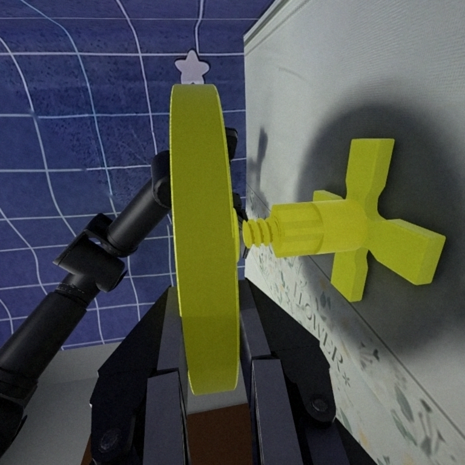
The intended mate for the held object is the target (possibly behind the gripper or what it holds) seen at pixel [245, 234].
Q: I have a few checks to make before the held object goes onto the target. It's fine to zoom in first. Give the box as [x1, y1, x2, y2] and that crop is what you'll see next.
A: [160, 190, 260, 290]
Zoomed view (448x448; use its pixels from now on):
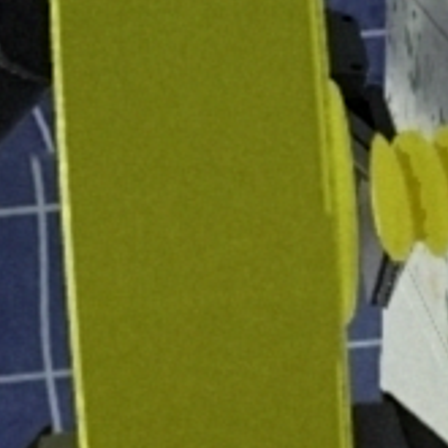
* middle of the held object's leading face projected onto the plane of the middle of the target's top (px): [379, 198]
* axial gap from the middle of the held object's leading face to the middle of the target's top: 7 mm
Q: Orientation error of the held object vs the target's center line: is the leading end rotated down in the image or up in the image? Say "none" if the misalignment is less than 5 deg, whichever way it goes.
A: none
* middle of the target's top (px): [383, 197]
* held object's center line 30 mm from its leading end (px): [158, 214]
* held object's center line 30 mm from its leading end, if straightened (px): [158, 218]
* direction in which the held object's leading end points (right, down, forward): [0.99, -0.07, 0.12]
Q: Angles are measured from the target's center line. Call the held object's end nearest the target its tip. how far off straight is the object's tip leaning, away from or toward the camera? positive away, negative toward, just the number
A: -2°
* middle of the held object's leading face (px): [338, 202]
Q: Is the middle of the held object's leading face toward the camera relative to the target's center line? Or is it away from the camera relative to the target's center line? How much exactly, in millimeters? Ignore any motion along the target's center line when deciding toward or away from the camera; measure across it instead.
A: Can't tell exactly from this view: somewhere between 4 mm toward and 6 mm away. I'd look again from closer, or from another side.
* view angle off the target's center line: 78 deg
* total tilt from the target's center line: 2 deg
